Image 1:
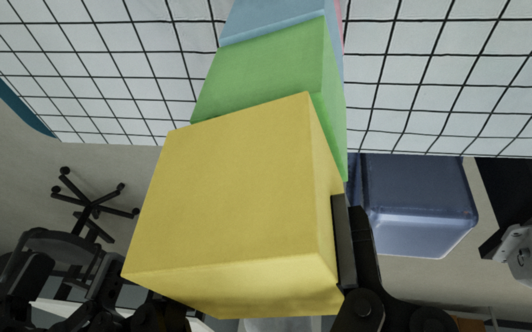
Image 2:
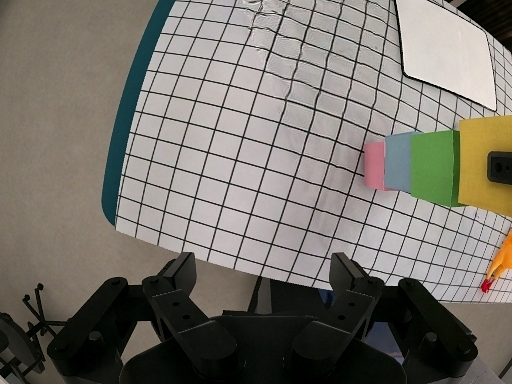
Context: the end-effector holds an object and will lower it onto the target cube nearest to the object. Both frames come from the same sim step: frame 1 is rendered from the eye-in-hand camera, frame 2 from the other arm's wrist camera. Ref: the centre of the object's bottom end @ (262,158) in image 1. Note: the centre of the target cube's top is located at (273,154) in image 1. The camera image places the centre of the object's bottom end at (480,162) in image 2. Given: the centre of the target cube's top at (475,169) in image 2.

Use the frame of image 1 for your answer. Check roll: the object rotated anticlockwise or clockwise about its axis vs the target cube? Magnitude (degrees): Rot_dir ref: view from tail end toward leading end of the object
Anticlockwise, 1°
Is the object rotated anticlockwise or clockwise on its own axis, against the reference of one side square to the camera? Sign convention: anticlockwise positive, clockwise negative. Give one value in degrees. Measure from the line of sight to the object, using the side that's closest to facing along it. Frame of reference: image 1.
26
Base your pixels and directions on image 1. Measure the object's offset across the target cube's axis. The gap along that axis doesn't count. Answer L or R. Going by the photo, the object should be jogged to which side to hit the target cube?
R
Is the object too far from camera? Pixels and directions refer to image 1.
No
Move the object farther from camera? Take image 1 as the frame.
Yes
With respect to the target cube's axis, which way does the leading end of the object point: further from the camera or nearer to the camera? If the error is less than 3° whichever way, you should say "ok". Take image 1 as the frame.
ok
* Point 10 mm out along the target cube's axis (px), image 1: (271,168)
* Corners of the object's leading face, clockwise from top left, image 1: (167,130), (308,89), (342,181), (233,201)
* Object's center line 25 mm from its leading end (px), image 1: (260,197)
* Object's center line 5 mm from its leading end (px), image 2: (484,162)
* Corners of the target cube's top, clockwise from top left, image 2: (452,129), (494,136), (492,204), (450,208)
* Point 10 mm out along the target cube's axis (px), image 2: (483,170)
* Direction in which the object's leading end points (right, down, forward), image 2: [-0.06, -0.15, 0.99]
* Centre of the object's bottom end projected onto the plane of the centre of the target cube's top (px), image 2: (474,162)
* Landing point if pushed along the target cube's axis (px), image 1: (264,147)
